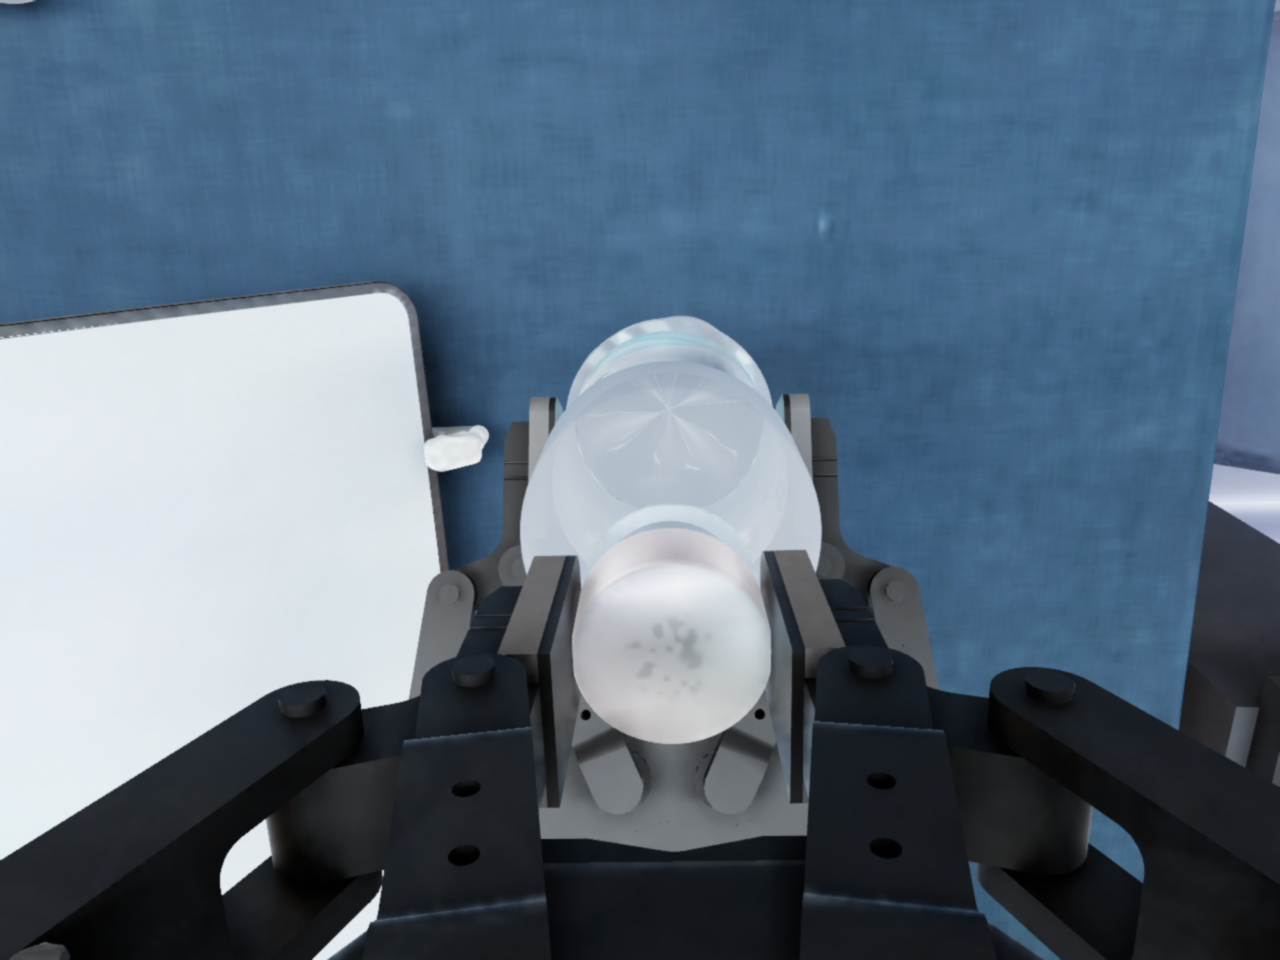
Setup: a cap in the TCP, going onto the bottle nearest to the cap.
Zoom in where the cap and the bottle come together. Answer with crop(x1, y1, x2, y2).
crop(470, 420, 850, 800)
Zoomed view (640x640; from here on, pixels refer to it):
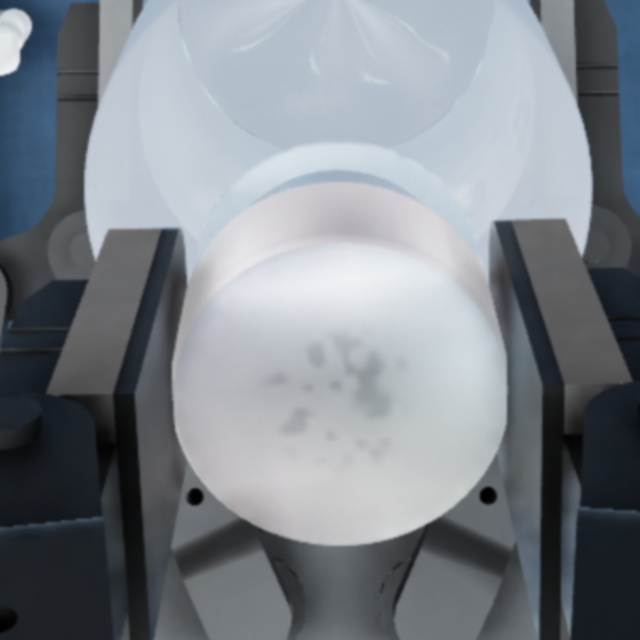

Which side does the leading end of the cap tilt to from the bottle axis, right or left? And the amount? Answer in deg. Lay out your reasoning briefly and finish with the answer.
Leading end at (337, 328)
10 mm back along its center line: (339, 375)
If it were straight, that would be at (338, 375)
The difference has a component of 1.1 px right
At about 11.11 px/mm, that's 1.1 / 11.11 = 0.1 mm
Its rear end leans asin(0.1 / 10) = 1° that way, so its leading end points left
So: Left, 1 degree

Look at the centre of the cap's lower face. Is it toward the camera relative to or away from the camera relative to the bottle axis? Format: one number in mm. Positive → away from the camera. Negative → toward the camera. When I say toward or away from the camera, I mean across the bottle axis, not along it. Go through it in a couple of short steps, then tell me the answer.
Leading end at (337, 328), bottle at (337, 281)
Gap along the axis ≈ 17.9 mm
Pushed straight on, it lands at (337, 257)
Its miss has a component of 24.6 px toward the camera
Scale that way ≈ 8.72 px/mm
Offset = 24.6 / 8.72 = 2.8 mm
So: -2.8

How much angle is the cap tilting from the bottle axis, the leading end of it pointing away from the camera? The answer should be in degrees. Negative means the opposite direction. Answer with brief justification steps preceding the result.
If it were straight, the cap would be seen about 25° from end-on
It's seen about 24° from end-on
Its rear end leans 25 - 24 = 1° toward the camera, so its leading end points away from the camera
So: 1
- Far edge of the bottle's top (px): (338, 413)
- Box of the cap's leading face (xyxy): [181, 181, 494, 468]
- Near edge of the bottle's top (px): (336, 142)
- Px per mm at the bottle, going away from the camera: 8.7
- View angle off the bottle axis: 23 degrees
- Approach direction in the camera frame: [0.03, -0.30, 0.96]
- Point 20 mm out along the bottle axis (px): (338, 365)
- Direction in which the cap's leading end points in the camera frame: [0.02, -0.29, 0.96]
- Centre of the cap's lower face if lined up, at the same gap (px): (338, 355)
